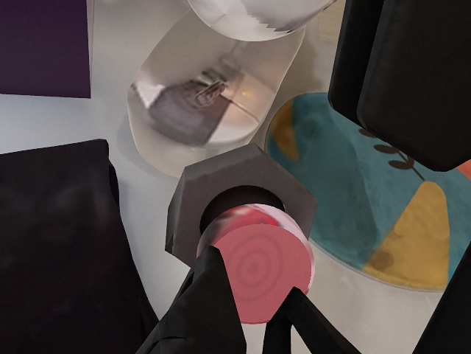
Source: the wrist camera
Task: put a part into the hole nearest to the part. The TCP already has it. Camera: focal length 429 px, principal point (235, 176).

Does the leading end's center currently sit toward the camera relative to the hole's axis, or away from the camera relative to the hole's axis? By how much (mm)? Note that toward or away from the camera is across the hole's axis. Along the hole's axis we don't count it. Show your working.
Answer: Leading end at (251, 253), hole at (245, 228)
Gap along the axis ≈ 40.3 mm
Pushed straight in, it lands at (240, 218)
Its miss has a component of 11.4 px toward the camera
Scale that way ≈ 1.76 px/mm
Offset = 11.4 / 1.76 = 6.5 mm
=> Toward, 6.5 mm
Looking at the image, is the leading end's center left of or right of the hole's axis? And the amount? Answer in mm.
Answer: Left, 0.6 mm
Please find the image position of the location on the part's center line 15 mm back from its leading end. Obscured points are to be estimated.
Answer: (256, 270)
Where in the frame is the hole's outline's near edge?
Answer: (232, 187)
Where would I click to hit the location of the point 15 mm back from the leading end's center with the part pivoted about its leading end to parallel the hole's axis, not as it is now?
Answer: (256, 270)
